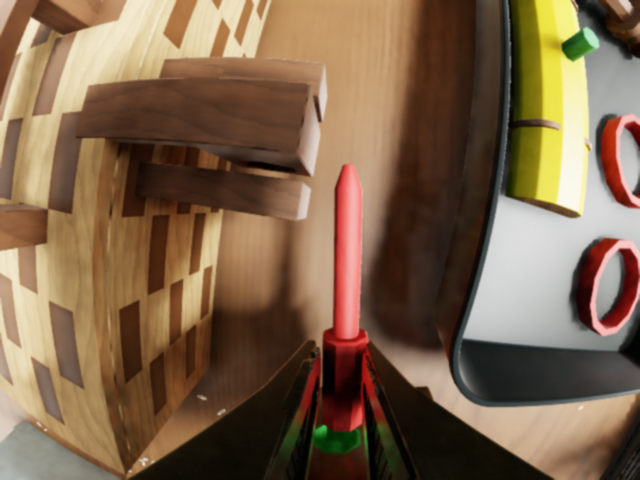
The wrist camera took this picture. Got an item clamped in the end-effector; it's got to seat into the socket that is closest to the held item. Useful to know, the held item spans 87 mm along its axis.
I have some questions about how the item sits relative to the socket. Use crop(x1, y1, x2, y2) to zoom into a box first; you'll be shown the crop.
crop(210, 260, 430, 480)
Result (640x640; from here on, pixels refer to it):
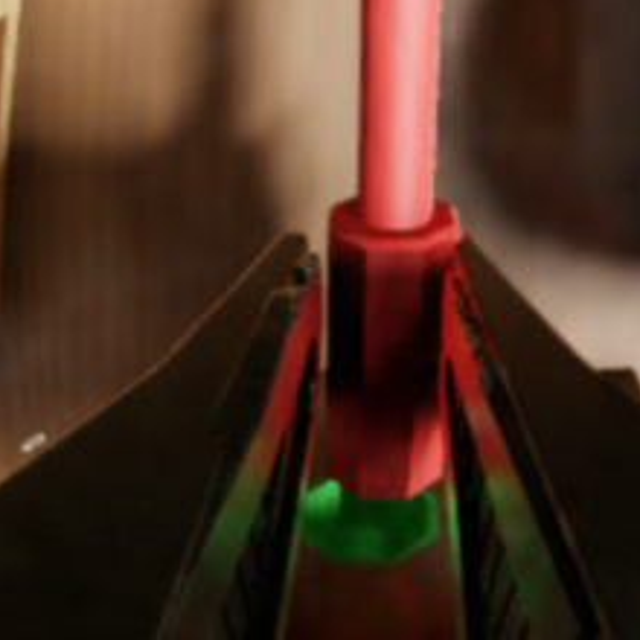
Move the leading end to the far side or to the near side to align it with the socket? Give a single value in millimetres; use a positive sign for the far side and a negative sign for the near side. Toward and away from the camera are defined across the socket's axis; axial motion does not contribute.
-1.8
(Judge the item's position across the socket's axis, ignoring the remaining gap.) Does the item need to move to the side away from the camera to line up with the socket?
No
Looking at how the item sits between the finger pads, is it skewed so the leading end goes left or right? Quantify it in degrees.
1° left
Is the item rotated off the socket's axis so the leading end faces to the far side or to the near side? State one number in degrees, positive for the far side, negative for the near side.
1
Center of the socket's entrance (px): (365, 514)
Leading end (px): (382, 466)
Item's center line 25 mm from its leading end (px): (390, 301)
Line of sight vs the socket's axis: 47°
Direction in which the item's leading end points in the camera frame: [0.00, 0.99, 0.12]
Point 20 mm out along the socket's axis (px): (373, 394)
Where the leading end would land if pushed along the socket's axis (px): (379, 506)
